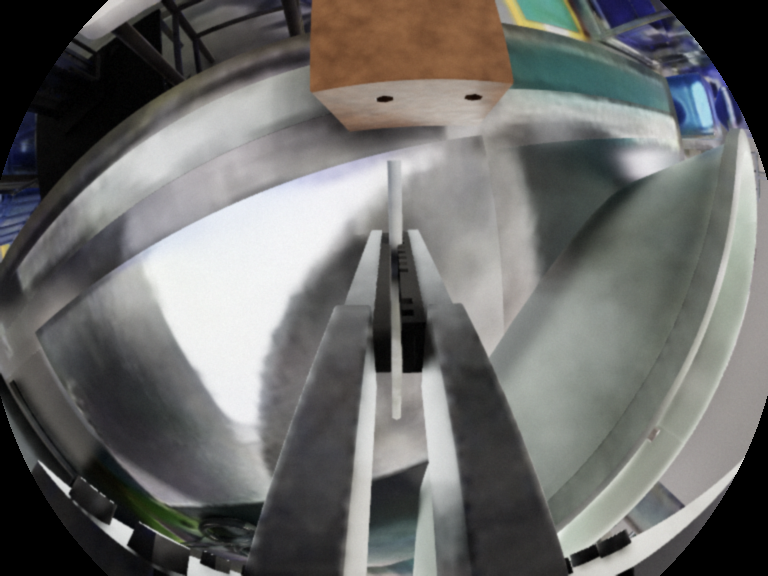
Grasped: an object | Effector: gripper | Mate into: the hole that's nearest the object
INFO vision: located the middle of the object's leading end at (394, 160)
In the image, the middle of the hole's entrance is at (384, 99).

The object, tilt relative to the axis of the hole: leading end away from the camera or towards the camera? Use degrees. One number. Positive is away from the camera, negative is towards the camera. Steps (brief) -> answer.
If it were straight, the object would be seen about 80° from end-on
It's seen about 90° from end-on
Its tail end leans 90 - 80 = 10° away from the camera, so its leading end points towards the camera
Final answer: -10

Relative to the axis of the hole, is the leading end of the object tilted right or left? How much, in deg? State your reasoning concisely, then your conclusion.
Leading end at (394, 160)
50 mm back along its center line: (396, 314)
If it were straight, that would be at (402, 327)
The difference has a component of 5.2 px left
At about 3.06 px/mm, that's 5.2 / 3.06 = 1.7 mm
Its tail end leans asin(1.7 / 50) = 2° that way, so its leading end points right
Final answer: right, 2°

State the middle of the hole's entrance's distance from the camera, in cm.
8.2 cm

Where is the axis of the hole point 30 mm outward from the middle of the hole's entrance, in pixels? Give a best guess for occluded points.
(390, 201)

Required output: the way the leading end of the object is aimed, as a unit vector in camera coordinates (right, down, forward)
[-0.03, -0.89, -0.45]

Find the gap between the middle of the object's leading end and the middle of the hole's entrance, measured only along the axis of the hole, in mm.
18.2 mm

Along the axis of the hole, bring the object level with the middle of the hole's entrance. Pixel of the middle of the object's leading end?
(390, 101)
